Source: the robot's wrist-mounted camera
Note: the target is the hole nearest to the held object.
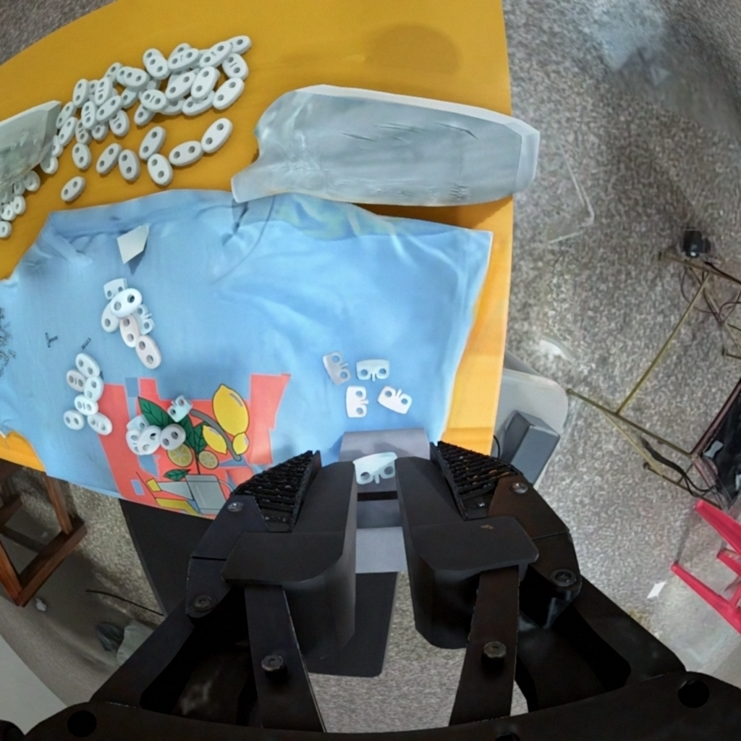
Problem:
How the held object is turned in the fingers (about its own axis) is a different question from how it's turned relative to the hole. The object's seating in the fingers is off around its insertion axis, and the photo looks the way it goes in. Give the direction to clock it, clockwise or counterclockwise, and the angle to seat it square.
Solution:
clockwise, 15°
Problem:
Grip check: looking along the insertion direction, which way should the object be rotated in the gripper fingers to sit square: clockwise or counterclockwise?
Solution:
Clockwise
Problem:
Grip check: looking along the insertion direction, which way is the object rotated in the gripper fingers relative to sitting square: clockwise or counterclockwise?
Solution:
Counterclockwise
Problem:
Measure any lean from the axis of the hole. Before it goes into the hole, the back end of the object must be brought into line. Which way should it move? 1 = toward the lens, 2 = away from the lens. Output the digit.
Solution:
2
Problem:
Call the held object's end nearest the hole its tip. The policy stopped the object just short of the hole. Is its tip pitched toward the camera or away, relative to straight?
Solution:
Its tip is pitched away from the camera.
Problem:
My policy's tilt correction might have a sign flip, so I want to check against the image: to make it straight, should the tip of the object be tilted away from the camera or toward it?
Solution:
The tip should be tilted toward the camera.
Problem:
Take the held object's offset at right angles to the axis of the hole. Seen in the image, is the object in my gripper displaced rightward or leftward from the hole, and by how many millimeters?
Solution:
Rightward, 2.0 mm
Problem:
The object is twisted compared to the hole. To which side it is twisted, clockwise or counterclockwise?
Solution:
Counterclockwise
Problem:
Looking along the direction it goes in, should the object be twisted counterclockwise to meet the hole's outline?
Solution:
No.
